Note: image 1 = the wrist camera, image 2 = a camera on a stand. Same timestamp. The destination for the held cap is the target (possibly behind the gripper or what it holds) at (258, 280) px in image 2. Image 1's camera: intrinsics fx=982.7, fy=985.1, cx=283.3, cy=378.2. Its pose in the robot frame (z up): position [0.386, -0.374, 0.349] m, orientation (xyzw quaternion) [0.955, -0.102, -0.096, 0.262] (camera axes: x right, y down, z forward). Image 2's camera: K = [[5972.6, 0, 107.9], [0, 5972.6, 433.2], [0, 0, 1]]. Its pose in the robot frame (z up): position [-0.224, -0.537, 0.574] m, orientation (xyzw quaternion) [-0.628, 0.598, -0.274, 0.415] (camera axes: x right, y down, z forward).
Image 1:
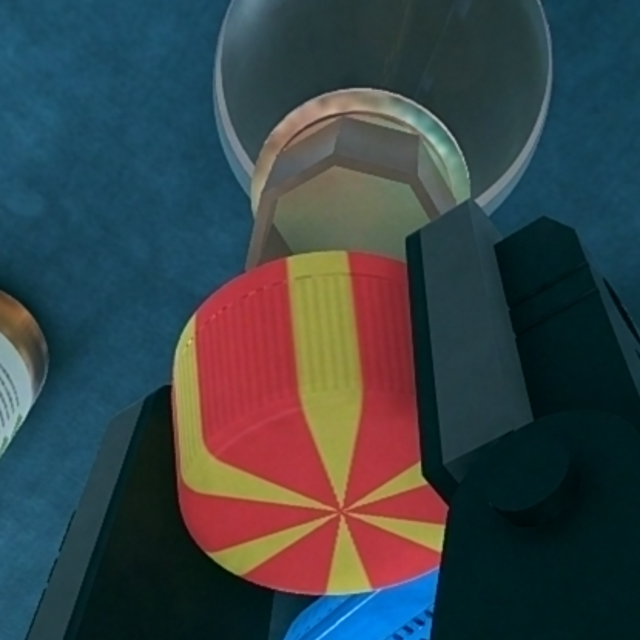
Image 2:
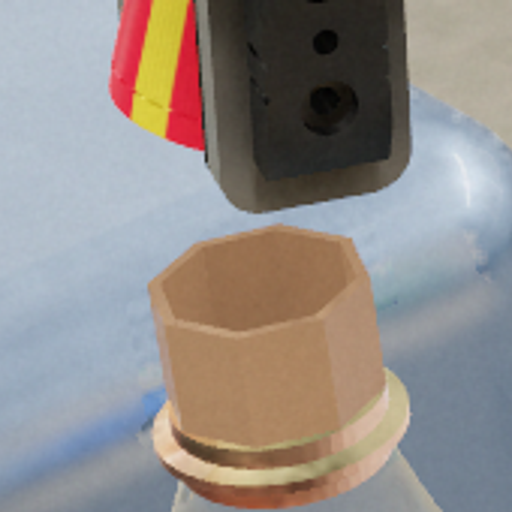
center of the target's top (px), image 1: [349, 257]
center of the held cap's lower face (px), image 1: [327, 373]
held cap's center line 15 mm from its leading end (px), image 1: [339, 485]
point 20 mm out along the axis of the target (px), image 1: [334, 337]
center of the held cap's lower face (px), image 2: [247, 104]
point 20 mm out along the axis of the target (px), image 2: [233, 128]
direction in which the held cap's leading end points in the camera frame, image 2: [-0.11, 0.89, 0.44]
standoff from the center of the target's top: 0.023 m
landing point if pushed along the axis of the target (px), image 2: [275, 283]
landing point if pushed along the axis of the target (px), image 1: [345, 274]
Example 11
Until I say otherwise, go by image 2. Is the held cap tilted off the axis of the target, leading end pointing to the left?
yes
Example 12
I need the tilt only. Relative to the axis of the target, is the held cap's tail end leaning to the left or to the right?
right
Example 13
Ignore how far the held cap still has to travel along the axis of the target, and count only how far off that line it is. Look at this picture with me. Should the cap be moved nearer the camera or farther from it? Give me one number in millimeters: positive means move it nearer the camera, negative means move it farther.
-1 mm
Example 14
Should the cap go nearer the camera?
No
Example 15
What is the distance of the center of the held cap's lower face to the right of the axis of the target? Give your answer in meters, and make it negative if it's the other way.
0.002
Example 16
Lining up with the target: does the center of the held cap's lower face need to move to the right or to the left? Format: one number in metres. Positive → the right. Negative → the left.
-0.002
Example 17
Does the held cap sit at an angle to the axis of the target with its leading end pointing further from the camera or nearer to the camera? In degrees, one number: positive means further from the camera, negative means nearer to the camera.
-4
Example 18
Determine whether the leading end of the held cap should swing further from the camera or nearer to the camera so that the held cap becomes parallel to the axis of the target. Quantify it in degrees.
further, 4 deg
